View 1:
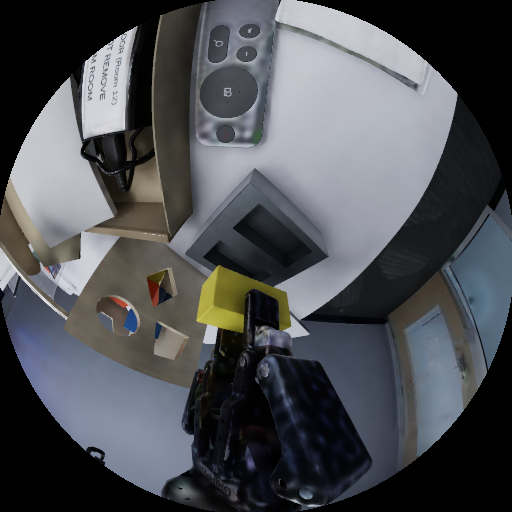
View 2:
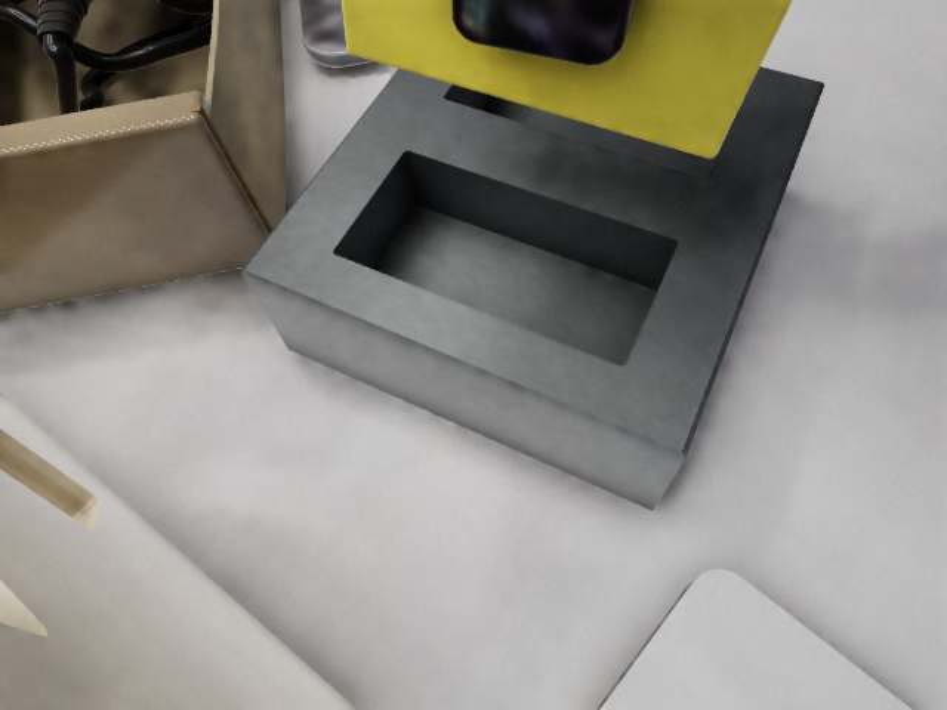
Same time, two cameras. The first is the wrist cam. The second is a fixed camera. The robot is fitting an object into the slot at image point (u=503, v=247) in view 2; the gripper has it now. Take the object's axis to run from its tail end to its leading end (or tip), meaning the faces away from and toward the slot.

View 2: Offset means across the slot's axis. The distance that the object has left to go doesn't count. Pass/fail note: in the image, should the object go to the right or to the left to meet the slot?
To the left
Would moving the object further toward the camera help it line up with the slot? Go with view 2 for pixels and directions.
Yes
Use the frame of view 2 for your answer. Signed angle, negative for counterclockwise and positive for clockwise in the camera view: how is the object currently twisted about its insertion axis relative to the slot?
-7°
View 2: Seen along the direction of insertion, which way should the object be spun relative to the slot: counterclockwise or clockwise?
It should be spun clockwise.
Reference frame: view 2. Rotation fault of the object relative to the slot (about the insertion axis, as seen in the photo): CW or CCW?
CCW
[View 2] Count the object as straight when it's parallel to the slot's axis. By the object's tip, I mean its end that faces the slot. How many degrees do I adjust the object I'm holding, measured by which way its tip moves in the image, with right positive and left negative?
7°
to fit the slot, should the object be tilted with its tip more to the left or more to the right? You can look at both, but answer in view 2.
right
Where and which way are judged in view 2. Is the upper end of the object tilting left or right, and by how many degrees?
Right, 7 degrees
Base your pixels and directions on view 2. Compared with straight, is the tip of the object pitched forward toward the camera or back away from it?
The tip is pitched forward toward the camera.
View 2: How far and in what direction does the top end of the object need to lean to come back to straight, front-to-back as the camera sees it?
2° toward the camera
